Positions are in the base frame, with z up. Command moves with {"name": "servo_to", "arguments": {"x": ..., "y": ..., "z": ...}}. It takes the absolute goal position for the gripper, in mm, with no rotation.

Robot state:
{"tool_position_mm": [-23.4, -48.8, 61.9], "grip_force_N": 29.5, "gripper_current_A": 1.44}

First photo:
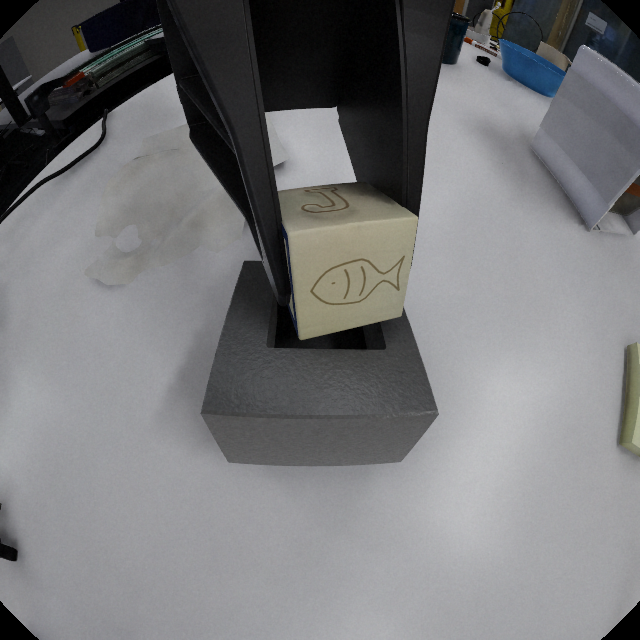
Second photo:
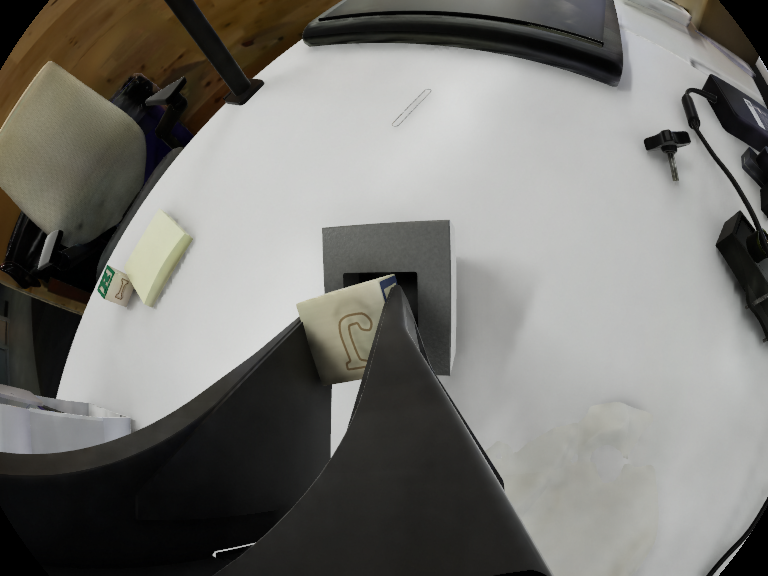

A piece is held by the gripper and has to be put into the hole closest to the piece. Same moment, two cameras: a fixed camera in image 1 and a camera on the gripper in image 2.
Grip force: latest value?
29.5 N
